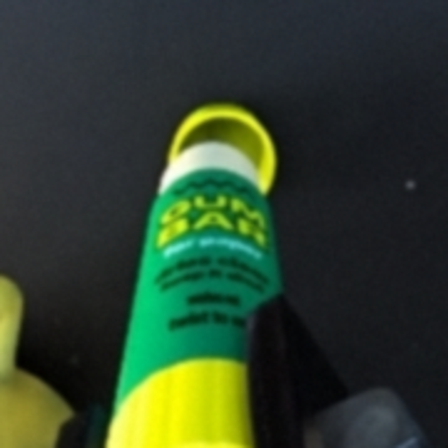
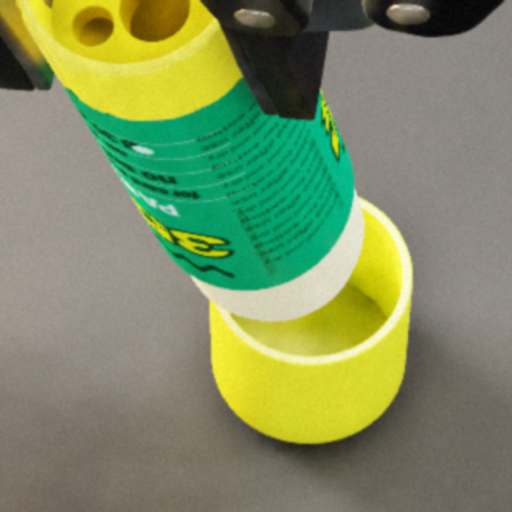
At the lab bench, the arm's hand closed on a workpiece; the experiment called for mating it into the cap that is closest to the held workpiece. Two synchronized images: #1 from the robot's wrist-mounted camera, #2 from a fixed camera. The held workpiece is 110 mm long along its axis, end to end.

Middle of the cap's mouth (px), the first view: x=222, y=163
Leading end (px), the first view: x=211, y=184
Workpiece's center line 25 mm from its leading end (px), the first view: x=210, y=228
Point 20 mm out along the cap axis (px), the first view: x=223, y=175
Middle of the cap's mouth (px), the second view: x=310, y=274
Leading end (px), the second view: x=278, y=242
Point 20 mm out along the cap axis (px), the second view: x=311, y=209
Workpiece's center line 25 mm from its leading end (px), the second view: x=249, y=187
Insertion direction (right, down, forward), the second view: [0.00, 0.47, 0.88]
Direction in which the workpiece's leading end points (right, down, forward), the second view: [0.17, 0.30, 0.94]
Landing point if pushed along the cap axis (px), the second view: x=277, y=278
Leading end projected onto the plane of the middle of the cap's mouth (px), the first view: x=211, y=177
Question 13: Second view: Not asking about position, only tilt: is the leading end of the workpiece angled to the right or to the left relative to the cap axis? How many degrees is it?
9° right
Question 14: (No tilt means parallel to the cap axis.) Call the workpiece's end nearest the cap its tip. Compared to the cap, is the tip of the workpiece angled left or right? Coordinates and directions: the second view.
Right.
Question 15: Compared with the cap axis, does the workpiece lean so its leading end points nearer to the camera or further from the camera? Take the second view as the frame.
Further
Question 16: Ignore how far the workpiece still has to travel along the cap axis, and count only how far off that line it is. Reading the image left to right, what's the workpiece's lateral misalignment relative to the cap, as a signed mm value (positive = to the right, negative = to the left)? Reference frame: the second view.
-4.8 mm
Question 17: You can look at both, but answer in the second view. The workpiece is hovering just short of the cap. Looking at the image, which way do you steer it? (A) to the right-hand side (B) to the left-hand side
A
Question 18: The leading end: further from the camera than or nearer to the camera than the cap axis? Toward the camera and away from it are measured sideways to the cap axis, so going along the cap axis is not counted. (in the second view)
Nearer
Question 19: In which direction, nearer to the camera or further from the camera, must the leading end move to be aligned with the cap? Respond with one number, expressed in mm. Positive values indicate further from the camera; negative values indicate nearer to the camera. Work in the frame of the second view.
+0.8
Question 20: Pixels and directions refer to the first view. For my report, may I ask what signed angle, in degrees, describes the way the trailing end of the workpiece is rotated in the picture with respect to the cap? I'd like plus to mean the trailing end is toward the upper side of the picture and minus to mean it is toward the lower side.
-14°
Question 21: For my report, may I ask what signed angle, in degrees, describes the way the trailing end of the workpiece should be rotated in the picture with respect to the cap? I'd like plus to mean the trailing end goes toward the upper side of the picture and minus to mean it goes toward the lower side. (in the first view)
+14°
